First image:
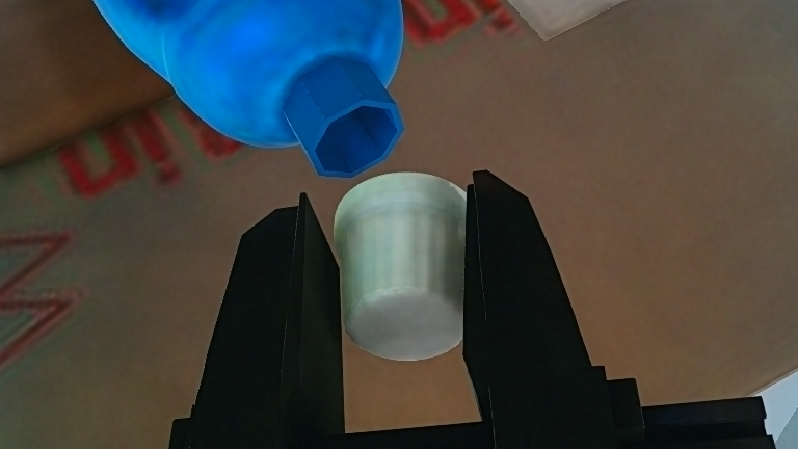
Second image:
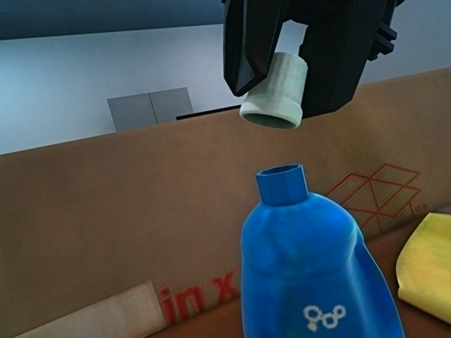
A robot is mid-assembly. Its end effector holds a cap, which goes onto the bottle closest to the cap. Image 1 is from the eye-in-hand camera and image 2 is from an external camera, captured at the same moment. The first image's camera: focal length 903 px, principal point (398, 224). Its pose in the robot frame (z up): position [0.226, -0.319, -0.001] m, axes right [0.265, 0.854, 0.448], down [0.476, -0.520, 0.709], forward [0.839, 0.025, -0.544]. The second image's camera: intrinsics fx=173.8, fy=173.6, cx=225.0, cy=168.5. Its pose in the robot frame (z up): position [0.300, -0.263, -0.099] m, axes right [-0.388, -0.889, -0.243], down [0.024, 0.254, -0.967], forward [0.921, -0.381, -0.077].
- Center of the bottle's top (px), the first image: (357, 140)
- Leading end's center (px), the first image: (407, 219)
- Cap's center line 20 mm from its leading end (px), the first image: (406, 309)
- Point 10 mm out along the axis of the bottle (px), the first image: (379, 175)
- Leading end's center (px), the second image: (267, 121)
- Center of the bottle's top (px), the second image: (278, 169)
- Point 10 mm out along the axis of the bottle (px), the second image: (273, 147)
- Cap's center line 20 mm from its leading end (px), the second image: (279, 74)
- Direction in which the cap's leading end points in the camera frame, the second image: [-0.23, 0.97, 0.10]
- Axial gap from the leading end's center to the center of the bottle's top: 21.5 mm
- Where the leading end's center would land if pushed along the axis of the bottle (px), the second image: (278, 169)
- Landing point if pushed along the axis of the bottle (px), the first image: (356, 140)
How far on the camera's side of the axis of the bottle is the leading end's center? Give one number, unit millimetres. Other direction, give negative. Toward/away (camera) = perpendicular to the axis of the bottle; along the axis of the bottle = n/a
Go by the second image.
-0.1
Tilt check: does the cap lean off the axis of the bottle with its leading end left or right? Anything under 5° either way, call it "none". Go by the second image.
Left
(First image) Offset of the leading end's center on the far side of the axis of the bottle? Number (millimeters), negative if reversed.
0.0
